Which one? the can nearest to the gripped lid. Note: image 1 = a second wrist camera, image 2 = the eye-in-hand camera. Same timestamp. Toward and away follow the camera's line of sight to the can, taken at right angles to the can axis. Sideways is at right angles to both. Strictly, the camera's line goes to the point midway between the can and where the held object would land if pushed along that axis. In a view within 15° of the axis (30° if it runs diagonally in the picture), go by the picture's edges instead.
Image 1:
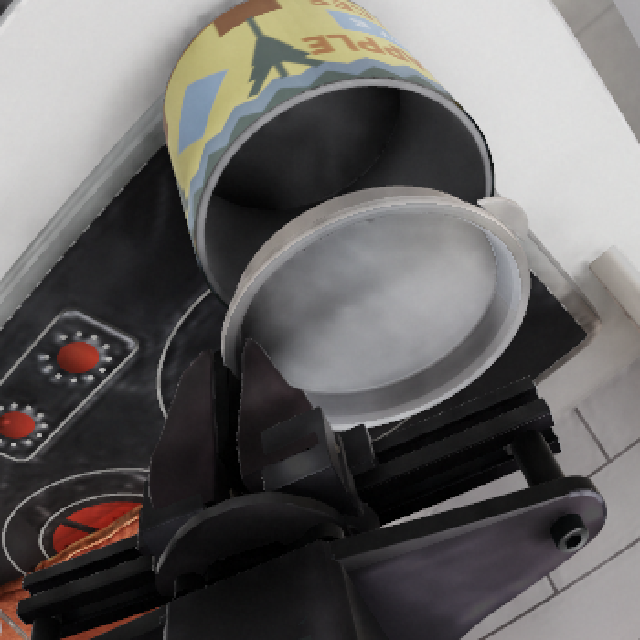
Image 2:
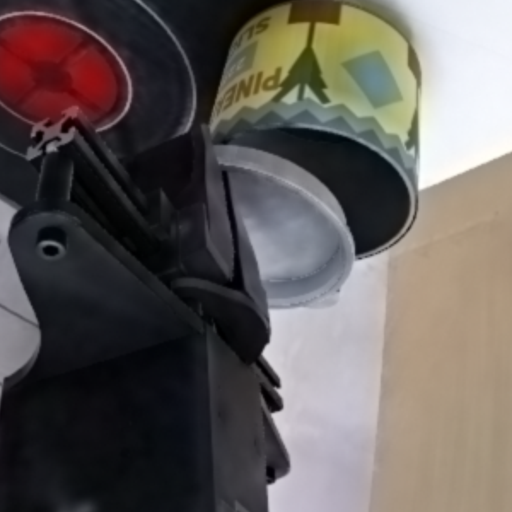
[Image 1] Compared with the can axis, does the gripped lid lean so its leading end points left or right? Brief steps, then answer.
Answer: Leading end at (369, 298)
10 mm back along its center line: (383, 333)
If it were straight, that would be at (385, 330)
The difference has a component of 2.9 px left
At about 5.0 px/mm, that's 2.9 / 5.0 = 0.6 mm
Its back end leans asin(0.6 / 10) = 3° that way, so its leading end points right
Answer: Right
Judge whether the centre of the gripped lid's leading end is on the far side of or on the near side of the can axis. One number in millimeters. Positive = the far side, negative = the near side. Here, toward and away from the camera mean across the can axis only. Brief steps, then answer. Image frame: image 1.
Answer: Image 1: leading end at (369, 298), can at (351, 221)
Image 2: leading end at (244, 217), can at (305, 200)
Let g be the gap along the axis, d the offset away from image 1's camera, and s the offset to the right in image 1
s ≈ -4.1 mm
In image 1 it looks 16.0 mm out along the axis: 0.64 g + 0.77 d + 0.02 s = 16.0
In image 2 it looks -16.0 mm across the axis (right is positive): -0.87 d + 0.49 s = -16.0
Solving: g = 5.8 mm, d = 16.1 mm
Answer: 16.1
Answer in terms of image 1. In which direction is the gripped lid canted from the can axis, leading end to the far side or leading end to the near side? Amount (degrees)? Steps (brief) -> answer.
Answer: Leading end at (369, 298)
10 mm back along its center line: (383, 333)
If it were straight, that would be at (385, 330)
The difference has a component of 1.1 px to the far side
At about 3.34 px/mm, that's 1.1 / 3.34 = 0.3 mm
Its back end leans asin(0.3 / 10) = 2° that way, so its leading end points to the near side
Answer: Near side, 2°
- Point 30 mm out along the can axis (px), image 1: (405, 320)
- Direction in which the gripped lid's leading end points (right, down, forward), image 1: [-0.23, -0.74, 0.63]
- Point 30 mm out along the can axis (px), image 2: (290, 292)
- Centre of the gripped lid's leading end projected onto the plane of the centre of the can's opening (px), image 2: (248, 200)
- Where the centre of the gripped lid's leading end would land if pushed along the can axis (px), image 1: (360, 281)
